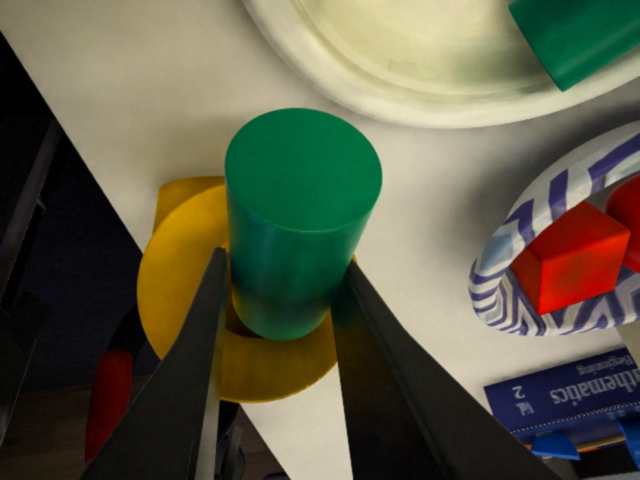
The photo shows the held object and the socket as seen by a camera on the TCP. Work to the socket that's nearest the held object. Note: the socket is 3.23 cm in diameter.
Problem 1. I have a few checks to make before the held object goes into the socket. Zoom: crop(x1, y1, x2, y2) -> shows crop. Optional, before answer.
crop(140, 120, 420, 400)
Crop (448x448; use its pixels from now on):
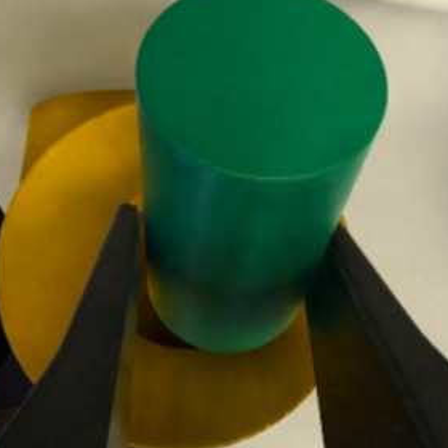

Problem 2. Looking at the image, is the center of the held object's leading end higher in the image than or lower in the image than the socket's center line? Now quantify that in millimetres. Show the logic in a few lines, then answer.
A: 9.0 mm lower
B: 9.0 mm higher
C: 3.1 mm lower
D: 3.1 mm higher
Leading end at x=227, y=276, socket at x=187, y=262
Gap along the axis ≈ 4.8 mm
Pushed straight in, it lands at x=222, y=280
Its miss has a component of 16.1 px down in the image
Scale that way ≈ 5.17 px/mm
Offset = 16.1 / 5.17 = 3.1 mm
=> C

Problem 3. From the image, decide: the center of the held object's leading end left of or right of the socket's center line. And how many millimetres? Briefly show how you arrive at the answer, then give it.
Leading end at x=227, y=276, socket at x=187, y=262
Gap along the axis ≈ 4.8 mm
Pushed straight in, it lands at x=222, y=280
Its miss has a component of 35.6 px right
Scale that way ≈ 5.19 px/mm
Offset = 35.6 / 5.19 = 6.9 mm
=> 6.9 mm right

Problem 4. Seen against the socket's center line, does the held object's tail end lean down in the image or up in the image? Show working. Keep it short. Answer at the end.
Leading end at x=227, y=276
50 mm back along its center line: x=256, y=119
If it were straight, that would be at x=308, y=204
The difference has a component of 84.6 px up in the image
At about 7.58 px/mm, that's 84.6 / 7.58 = 11.2 mm
Its tail end leans asin(11.2 / 50) = 13° that way, so its leading end points down in the image
=> up

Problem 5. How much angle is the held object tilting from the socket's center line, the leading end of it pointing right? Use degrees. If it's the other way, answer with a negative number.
7

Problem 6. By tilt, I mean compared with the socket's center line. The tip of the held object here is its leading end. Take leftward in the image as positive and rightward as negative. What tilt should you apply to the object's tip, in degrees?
7°
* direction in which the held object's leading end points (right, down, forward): [-0.14, 0.50, 0.86]
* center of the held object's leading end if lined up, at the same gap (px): x=191, y=257
